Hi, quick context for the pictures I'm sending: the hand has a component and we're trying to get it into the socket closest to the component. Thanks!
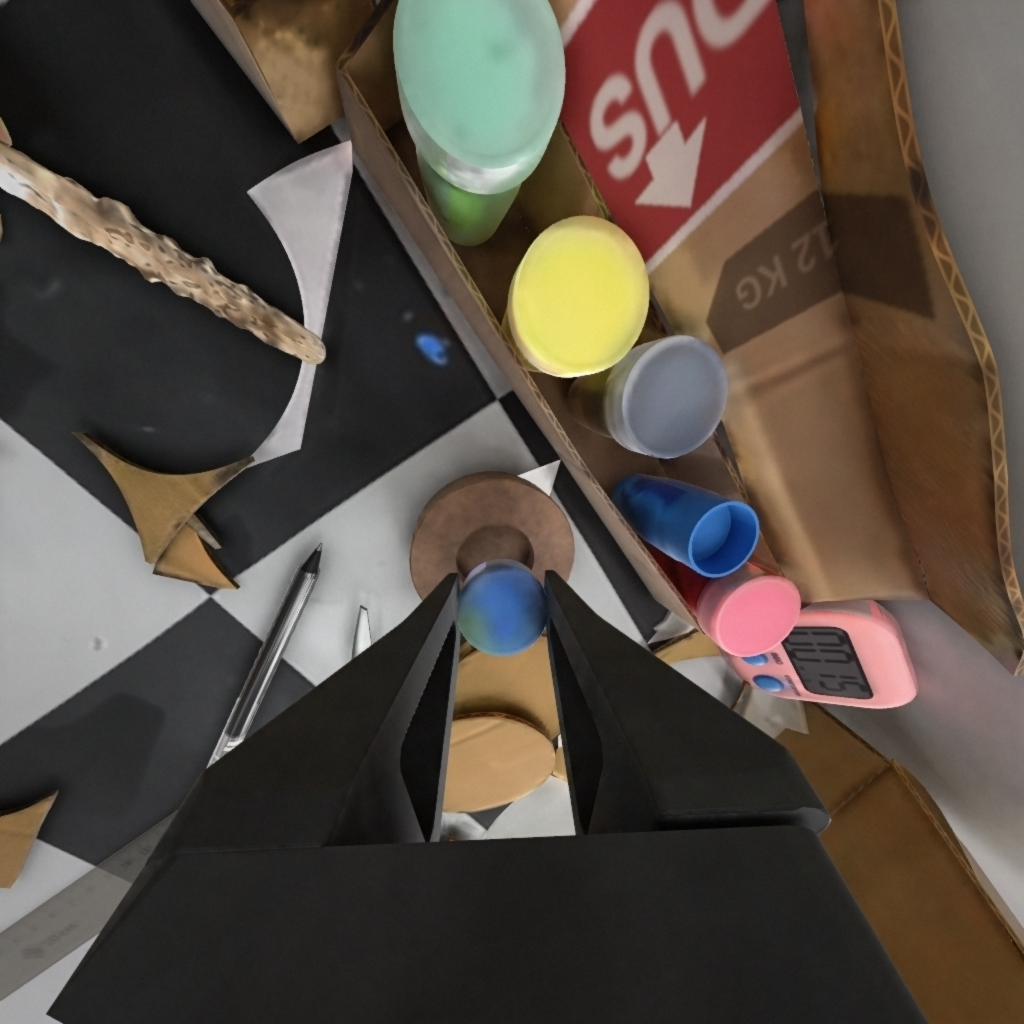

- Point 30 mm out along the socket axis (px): (510, 604)
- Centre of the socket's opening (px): (495, 561)
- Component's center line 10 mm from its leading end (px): (502, 609)

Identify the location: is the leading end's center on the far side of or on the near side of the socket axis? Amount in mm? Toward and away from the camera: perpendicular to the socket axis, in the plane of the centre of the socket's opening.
Far side, 8 mm

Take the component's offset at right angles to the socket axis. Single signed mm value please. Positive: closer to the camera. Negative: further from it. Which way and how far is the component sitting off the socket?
-8
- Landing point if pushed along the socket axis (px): (495, 580)

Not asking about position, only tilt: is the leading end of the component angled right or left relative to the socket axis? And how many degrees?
Right, 2.8°
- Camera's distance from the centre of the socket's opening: 13.4 cm

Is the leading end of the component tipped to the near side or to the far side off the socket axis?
Far side
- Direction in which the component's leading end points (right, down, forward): [-0.06, -0.05, 1.00]
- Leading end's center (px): (501, 600)
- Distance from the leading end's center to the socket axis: 8 mm
